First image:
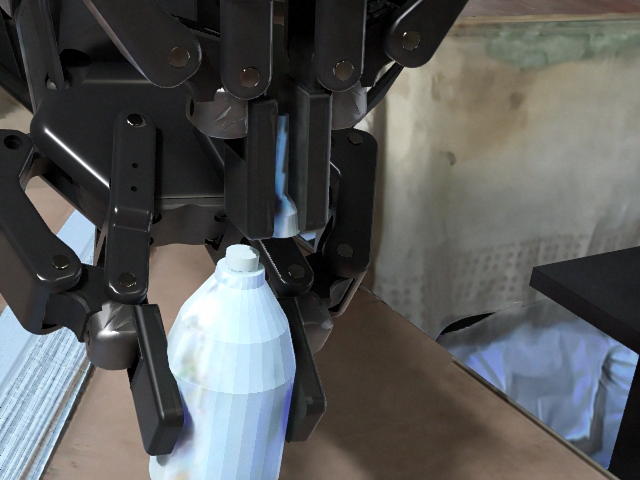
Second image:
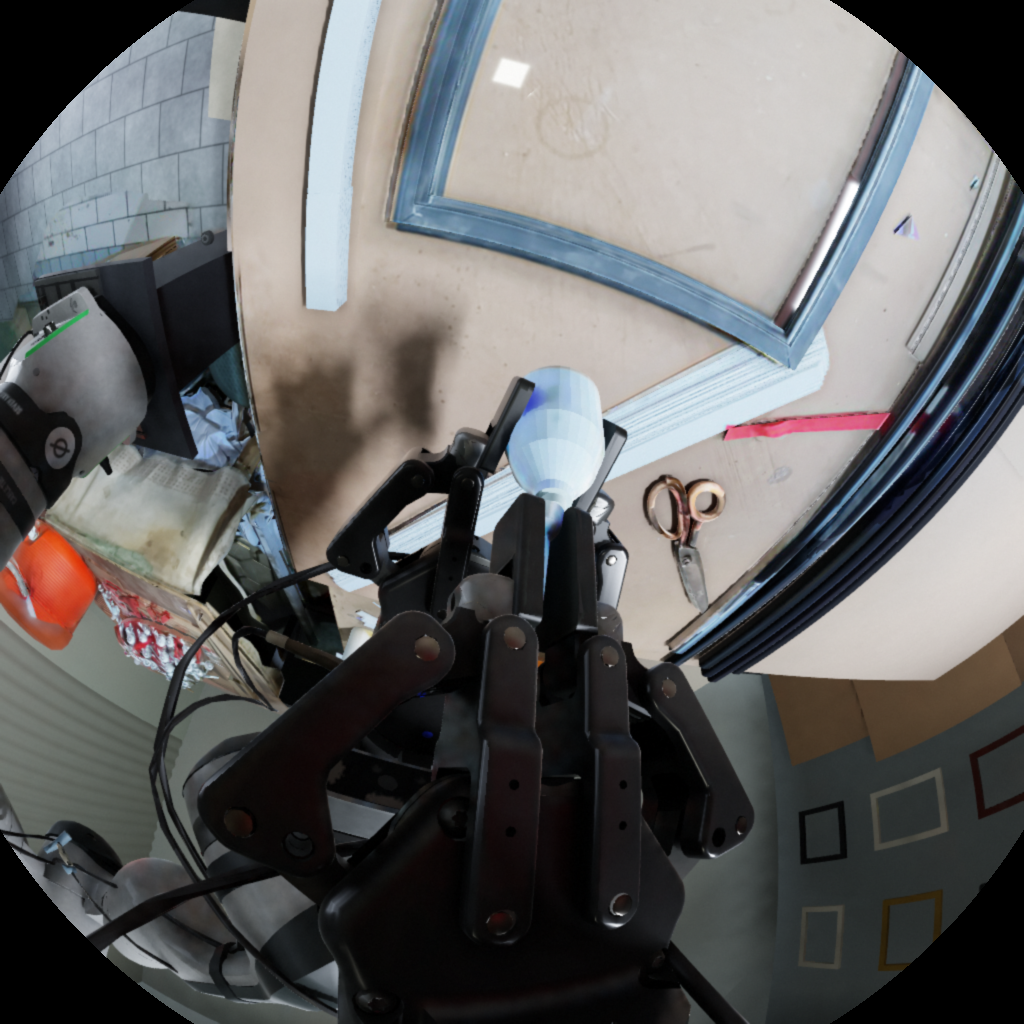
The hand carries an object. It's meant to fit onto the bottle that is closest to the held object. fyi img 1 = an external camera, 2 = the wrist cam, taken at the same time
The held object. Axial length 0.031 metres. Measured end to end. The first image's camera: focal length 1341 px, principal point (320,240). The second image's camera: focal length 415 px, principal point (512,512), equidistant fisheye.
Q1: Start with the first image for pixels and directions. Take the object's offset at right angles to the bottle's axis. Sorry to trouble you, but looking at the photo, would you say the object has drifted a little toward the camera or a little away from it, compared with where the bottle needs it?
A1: toward
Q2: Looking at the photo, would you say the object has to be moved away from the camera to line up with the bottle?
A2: Yes
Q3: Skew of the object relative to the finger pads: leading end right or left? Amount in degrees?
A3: left, 3°
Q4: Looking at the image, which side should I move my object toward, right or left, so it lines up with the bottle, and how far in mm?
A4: Left, 8 mm
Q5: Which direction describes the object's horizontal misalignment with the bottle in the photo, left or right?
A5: Right
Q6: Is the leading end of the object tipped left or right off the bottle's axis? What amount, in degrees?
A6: right, 4°
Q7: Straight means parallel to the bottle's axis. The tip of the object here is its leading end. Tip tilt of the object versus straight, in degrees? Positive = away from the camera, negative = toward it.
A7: -2°
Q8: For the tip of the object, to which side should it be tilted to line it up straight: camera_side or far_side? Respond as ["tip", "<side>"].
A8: ["tip", "far_side"]
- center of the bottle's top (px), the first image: (243,251)
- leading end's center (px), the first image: (276,228)
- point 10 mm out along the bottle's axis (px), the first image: (247,217)
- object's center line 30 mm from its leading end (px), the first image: (284,120)
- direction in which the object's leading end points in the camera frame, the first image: [-0.08, 0.92, 0.38]
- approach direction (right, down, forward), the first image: [-0.14, 0.90, 0.40]
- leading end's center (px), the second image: (543,514)
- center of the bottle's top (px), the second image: (552,510)
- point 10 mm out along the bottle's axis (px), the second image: (550,533)
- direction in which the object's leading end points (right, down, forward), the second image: [0.09, -0.76, 0.64]
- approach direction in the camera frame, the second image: [0.11, -0.72, 0.69]
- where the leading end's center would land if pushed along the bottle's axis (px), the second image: (544,492)
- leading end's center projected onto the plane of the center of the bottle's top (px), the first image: (272,260)
